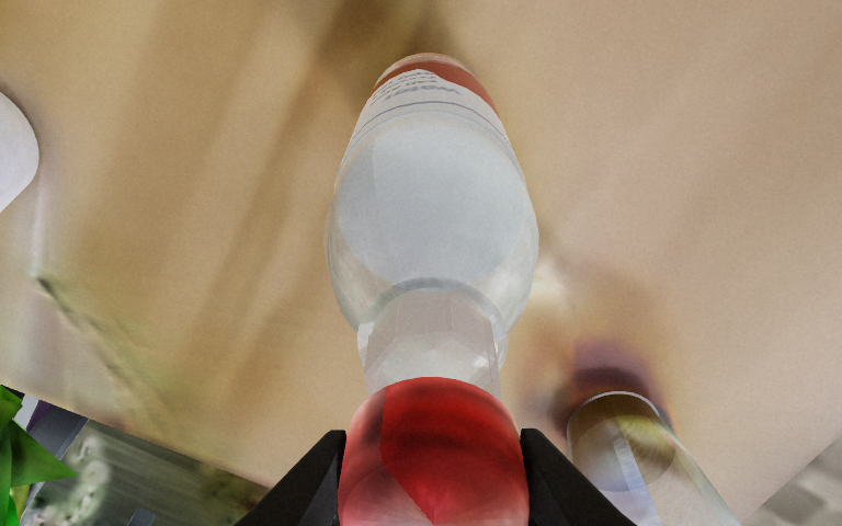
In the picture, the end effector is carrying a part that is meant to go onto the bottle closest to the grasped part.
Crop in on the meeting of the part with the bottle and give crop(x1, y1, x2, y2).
crop(240, 216, 550, 526)
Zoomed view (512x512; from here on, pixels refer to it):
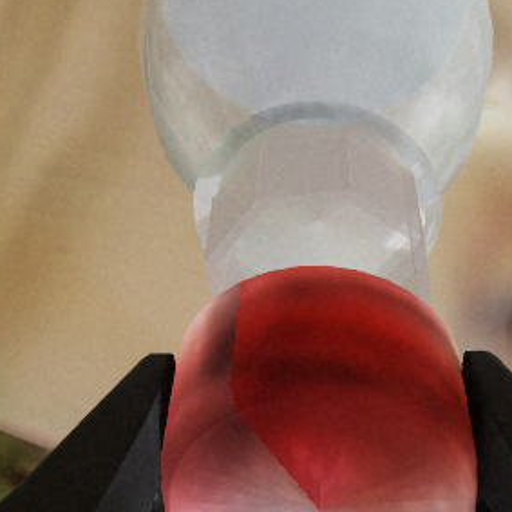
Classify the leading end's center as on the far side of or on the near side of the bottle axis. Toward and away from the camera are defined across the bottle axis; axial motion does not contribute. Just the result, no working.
Far side
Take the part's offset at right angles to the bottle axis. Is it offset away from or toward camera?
Away
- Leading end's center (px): [318, 381]
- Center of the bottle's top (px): [318, 285]
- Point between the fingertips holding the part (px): [319, 397]
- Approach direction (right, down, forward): [0.00, -0.45, 0.89]
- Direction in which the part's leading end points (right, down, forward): [0.01, -0.46, 0.89]
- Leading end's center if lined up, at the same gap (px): [319, 332]
